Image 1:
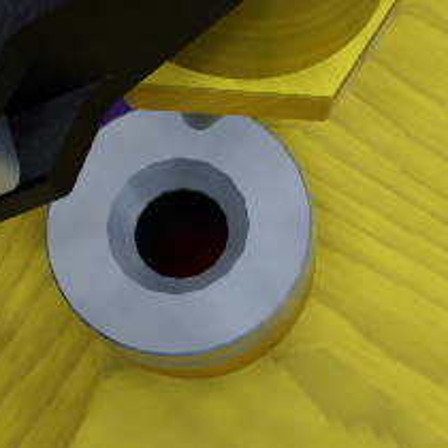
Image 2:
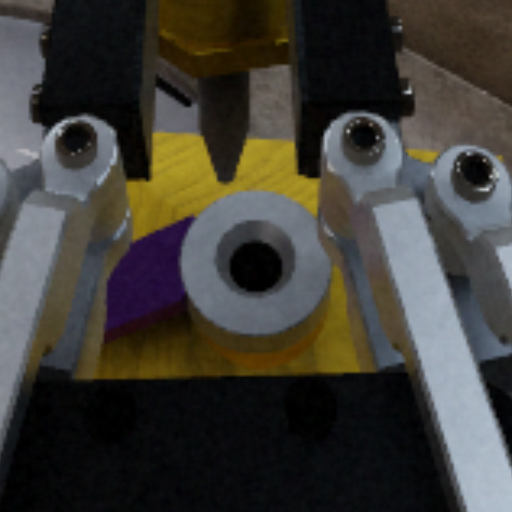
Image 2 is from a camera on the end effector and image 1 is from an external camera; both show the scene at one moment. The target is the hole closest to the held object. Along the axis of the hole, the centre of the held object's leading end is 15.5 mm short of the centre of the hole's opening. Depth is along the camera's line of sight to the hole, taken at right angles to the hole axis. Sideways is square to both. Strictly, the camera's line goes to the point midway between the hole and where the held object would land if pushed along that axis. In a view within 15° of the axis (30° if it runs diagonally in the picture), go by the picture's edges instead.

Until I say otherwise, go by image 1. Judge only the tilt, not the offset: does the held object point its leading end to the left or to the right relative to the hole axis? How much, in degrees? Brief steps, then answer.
Leading end at (199, 114)
20 mm back along its center line: (217, 28)
If it were straight, that would be at (169, 36)
The difference has a component of 47.3 px to the right
At about 10.45 px/mm, that's 47.3 / 10.45 = 4.5 mm
Its tail end leans asin(4.5 / 20) = 13° that way, so its leading end points to the left
Final answer: 13 degrees left
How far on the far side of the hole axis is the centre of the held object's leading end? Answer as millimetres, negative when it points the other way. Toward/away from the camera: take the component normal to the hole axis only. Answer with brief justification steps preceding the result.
Image 1: leading end at (199, 114), hole at (177, 225)
Image 2: leading end at (225, 177), hole at (255, 257)
Let g be the gap along the axis, d the offset away from image 1's camera, and s the offset to the right in image 1
s ≈ 6.8 mm
In image 1 it looks 9.6 mm out along the axis: 0.35 g + 0.93 d - 0.04 s = 9.6
In image 2 it looks 13.8 mm out along the axis: 0.55 g - 0.09 d + 0.83 s = 13.8
Solving: g = 15.6 mm, d = 4.7 mm
Final answer: 4.7
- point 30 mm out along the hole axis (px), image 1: (131, 126)
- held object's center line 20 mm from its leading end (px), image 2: (223, 86)
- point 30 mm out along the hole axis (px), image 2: (251, 153)
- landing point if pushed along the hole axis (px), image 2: (228, 228)
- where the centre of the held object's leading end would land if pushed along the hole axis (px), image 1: (218, 166)
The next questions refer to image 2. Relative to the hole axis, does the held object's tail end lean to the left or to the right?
right
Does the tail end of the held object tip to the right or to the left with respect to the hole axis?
right
